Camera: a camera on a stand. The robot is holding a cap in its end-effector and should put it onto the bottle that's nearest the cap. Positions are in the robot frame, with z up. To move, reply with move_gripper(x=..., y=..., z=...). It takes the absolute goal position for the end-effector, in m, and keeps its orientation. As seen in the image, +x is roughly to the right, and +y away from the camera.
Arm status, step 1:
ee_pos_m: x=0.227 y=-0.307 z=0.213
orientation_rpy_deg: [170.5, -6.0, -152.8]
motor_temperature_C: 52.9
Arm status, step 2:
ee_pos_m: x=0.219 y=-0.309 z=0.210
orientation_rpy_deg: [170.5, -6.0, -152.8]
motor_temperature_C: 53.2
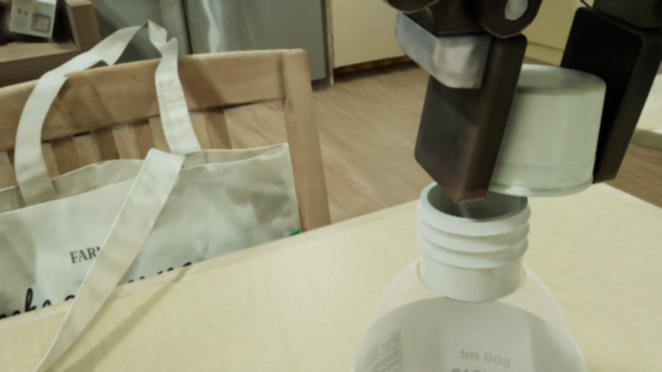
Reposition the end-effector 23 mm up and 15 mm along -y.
move_gripper(x=0.219, y=-0.324, z=0.233)

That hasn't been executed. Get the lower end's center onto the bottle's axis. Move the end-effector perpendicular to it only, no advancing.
move_gripper(x=0.208, y=-0.312, z=0.210)
